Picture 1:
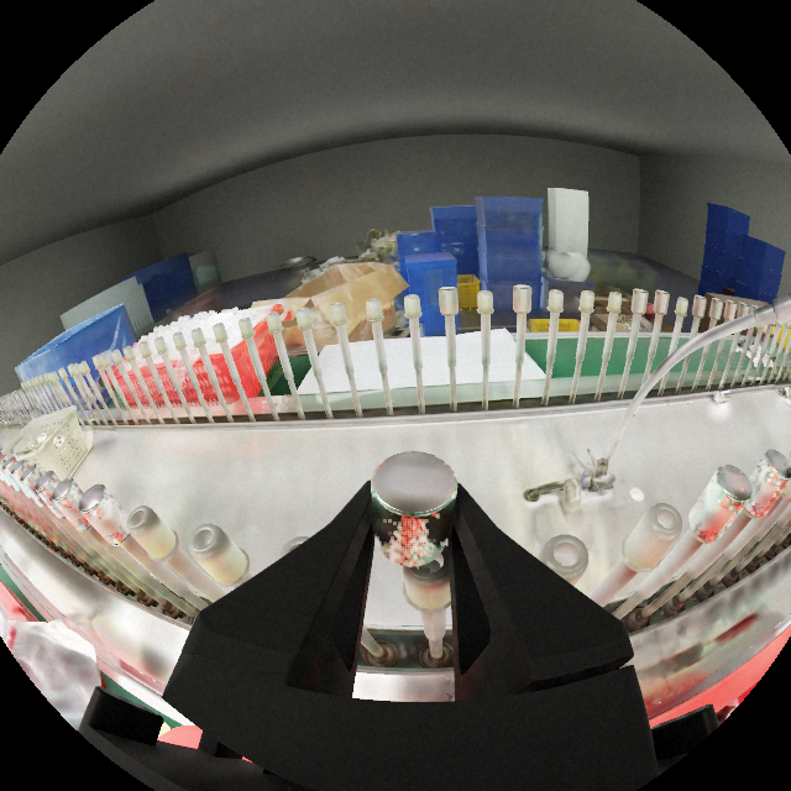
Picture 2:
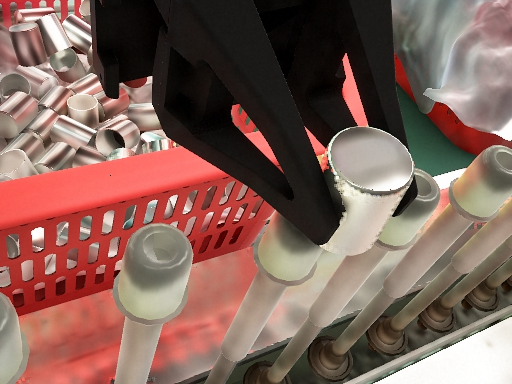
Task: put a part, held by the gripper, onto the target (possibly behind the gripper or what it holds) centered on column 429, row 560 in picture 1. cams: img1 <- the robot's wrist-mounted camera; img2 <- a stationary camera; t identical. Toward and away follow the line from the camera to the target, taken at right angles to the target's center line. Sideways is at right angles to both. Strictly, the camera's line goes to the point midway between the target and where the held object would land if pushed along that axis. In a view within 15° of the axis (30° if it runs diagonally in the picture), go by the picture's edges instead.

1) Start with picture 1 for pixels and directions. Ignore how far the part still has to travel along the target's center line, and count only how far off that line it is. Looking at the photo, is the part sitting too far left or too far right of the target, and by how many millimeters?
Too far left, 5.3 mm
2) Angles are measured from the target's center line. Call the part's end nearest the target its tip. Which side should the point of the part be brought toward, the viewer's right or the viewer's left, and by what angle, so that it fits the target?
The viewer's right, 6°
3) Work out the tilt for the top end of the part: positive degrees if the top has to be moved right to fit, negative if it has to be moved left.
-6°
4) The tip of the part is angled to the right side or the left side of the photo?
It is angled to the left side.
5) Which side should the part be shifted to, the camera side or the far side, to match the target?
The camera side, 9.0 mm.
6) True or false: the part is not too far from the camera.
False
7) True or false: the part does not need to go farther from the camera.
True
